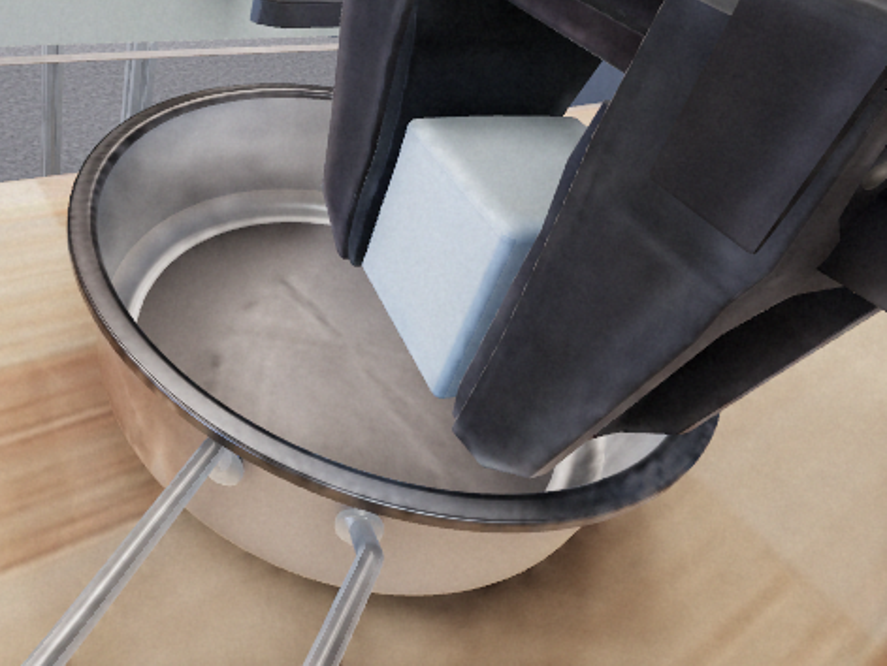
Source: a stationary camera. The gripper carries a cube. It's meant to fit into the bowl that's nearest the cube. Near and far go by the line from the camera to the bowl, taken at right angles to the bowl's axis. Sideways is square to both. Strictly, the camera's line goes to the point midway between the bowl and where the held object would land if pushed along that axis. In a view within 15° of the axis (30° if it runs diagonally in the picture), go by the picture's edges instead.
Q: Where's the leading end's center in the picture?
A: (478,317)
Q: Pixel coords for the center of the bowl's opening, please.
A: (396,227)
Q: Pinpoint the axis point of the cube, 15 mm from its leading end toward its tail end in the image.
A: (521,224)
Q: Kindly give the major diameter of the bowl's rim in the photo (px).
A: 626
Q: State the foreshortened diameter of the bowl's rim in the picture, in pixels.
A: 353
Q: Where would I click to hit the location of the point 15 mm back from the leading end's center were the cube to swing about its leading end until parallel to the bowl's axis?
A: (526,224)
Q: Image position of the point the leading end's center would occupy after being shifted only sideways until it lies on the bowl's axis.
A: (400,216)
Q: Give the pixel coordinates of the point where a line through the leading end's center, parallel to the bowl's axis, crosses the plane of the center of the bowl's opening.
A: (472,329)
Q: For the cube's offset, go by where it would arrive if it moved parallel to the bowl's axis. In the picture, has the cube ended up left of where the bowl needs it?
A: No
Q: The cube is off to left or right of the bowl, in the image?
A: Right
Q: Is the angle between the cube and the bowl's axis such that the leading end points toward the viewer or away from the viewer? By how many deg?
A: 1° away
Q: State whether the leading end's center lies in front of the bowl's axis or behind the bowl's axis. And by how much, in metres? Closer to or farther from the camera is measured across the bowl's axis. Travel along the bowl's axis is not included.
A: 0.0154 m in front
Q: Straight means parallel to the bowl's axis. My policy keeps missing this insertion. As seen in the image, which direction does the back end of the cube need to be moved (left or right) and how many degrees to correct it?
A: Right, 2 degrees
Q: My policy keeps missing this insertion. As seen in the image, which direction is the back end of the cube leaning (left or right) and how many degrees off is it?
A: Left, 2 degrees
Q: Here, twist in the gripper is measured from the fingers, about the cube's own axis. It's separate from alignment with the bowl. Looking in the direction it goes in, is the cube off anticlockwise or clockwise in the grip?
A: clockwise
